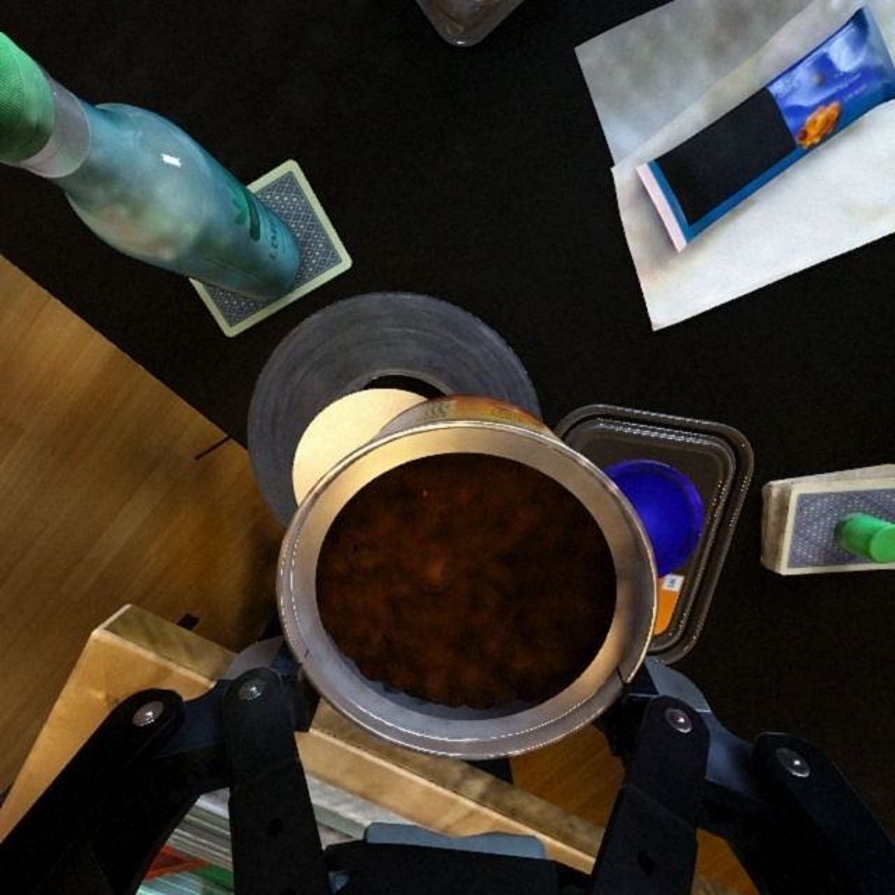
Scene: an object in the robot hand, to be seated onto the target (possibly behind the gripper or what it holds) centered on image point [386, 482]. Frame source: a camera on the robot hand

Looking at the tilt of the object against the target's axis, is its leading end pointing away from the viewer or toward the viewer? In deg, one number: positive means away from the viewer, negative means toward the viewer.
-1

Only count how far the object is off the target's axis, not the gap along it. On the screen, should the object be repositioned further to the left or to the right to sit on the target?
It should be repositioned further to the left.

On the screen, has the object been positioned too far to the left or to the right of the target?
It has been positioned too far to the right.

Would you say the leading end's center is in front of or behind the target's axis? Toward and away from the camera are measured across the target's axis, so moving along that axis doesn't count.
behind

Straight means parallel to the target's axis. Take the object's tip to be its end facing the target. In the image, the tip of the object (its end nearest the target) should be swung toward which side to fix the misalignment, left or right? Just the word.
left

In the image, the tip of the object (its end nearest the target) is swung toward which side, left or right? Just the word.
right
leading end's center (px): (464, 507)
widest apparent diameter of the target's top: 188 px
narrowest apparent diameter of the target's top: 176 px
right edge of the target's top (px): (479, 489)
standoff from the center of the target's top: 7.1 mm
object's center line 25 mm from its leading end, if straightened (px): (470, 536)
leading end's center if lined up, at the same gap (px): (384, 487)
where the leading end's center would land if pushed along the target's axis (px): (463, 500)
